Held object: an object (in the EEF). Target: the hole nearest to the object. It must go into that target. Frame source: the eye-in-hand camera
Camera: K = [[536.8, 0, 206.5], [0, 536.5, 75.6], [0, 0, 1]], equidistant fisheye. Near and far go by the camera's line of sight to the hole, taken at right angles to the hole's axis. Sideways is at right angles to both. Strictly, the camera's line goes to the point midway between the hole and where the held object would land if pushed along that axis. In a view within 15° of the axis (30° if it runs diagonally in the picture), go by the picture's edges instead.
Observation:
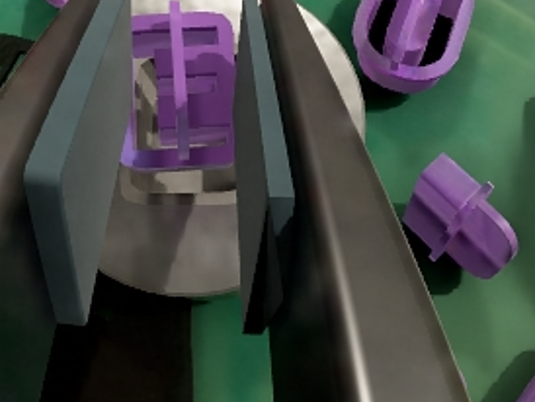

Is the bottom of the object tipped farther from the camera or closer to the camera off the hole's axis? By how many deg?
Farther, 9°

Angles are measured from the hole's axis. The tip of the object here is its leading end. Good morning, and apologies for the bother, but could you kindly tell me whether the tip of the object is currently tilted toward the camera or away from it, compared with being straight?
Away

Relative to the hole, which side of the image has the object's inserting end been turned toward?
Left

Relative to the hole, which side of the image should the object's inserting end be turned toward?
Right

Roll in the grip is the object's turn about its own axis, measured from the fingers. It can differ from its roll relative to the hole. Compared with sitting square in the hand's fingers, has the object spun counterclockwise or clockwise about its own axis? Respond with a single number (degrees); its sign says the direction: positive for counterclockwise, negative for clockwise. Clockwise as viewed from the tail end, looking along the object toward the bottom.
7

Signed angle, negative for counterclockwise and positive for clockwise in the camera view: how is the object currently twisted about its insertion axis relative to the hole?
-6°

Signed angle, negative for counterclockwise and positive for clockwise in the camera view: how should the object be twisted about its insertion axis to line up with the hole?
6°
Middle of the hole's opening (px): [189, 120]
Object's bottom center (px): [178, 108]
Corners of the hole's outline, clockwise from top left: [138, 57], [248, 50], [248, 191], [126, 192]
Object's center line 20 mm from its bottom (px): [178, 64]
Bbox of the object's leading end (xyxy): [127, 47, 234, 174]
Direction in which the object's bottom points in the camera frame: [-0.05, 0.39, 0.92]
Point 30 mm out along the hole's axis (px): [146, 48]
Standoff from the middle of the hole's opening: 8.0 mm
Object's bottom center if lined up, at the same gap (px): [180, 104]
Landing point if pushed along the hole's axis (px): [188, 123]
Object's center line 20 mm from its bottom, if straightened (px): [148, 58]
